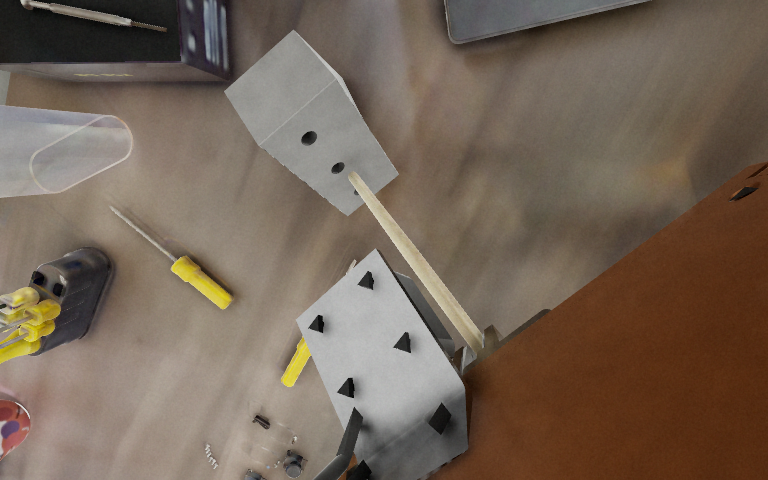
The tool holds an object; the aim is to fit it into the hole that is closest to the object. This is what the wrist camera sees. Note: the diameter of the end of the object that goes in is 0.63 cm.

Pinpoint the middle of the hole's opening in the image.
(338, 168)
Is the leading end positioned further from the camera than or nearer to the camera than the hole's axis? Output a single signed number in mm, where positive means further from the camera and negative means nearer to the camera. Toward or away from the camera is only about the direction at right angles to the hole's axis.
2.3
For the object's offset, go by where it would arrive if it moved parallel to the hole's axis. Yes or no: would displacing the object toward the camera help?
Yes
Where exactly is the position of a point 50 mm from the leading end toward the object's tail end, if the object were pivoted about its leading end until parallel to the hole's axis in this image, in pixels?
(401, 240)
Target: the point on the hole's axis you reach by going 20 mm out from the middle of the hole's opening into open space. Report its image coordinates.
(356, 192)
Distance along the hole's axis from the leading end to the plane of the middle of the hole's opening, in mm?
6.4 mm
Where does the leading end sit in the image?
(350, 173)
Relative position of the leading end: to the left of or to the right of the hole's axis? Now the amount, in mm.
right, 3.8 mm
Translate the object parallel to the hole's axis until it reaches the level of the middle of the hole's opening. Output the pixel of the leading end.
(345, 166)
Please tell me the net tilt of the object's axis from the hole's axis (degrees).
0°
